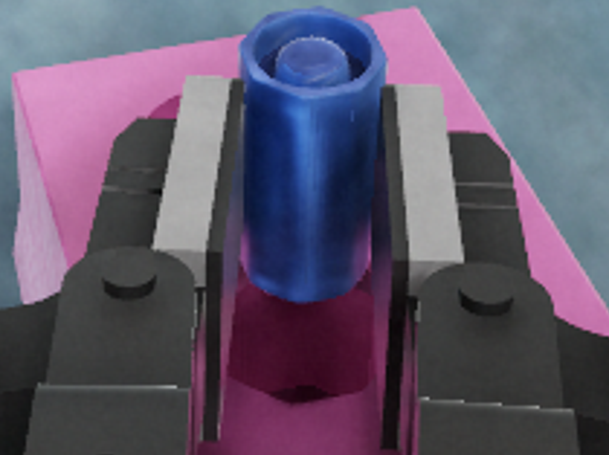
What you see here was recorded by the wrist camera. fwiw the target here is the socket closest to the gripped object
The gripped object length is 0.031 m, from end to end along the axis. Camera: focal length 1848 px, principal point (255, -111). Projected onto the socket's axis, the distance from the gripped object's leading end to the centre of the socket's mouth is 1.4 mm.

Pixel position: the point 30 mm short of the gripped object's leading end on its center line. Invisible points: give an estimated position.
(313, 57)

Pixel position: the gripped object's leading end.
(304, 256)

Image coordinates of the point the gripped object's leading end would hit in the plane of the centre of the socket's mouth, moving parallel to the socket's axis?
(303, 265)

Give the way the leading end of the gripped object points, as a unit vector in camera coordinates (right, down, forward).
[-0.02, 0.84, 0.54]

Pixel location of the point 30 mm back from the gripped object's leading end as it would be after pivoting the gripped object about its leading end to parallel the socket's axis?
(310, 52)

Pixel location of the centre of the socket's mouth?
(303, 335)

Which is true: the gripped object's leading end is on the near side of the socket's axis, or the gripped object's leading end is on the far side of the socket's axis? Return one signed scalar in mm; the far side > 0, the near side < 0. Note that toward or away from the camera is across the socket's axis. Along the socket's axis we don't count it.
11.5
